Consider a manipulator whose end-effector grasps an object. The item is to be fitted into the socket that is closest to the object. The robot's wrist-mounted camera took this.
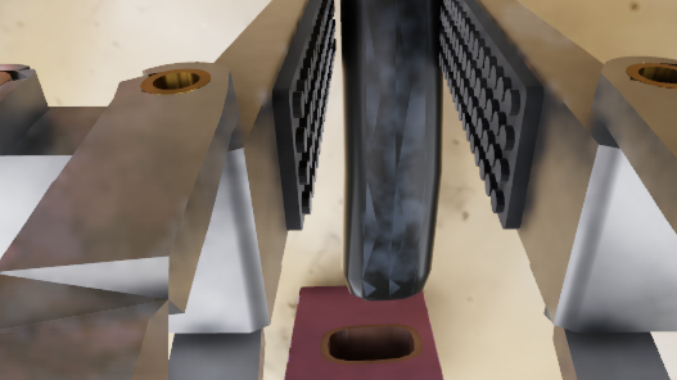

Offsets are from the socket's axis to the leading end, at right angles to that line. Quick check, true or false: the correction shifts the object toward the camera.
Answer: False
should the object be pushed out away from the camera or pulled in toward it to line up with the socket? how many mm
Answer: pushed out away from the camera, 3 mm
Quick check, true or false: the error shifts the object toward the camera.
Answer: True
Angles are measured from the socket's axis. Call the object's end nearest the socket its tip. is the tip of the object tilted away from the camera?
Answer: yes
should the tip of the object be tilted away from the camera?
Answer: no
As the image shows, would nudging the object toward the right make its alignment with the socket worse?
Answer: Yes
